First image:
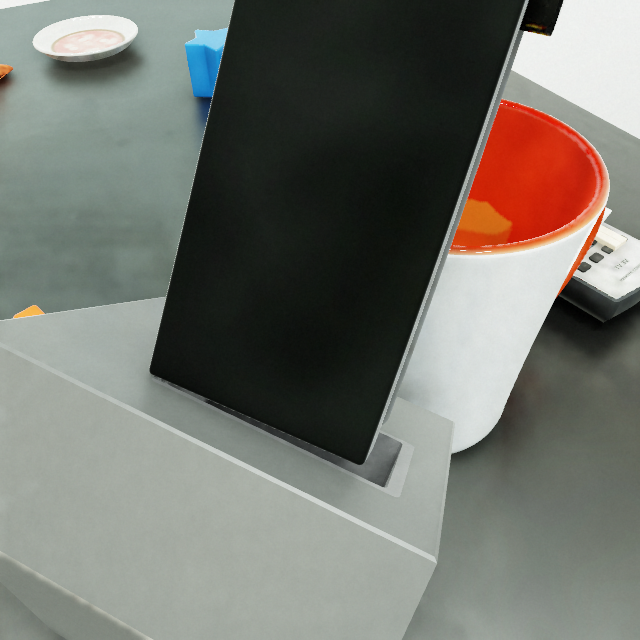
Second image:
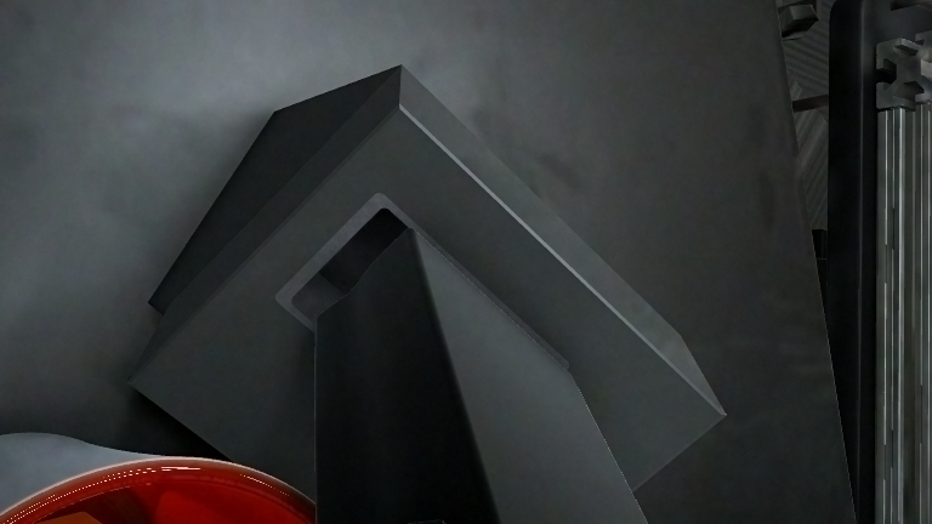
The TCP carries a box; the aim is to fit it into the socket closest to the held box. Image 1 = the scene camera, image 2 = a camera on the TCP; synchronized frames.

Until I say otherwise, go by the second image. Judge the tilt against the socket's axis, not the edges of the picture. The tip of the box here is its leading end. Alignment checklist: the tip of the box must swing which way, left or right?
right

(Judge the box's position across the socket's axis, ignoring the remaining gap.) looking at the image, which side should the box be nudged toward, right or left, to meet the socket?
left

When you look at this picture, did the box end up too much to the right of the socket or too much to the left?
right

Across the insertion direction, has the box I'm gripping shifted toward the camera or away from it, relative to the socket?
It has shifted away from the camera.

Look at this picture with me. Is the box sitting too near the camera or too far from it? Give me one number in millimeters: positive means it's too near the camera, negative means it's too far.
-2.8 mm
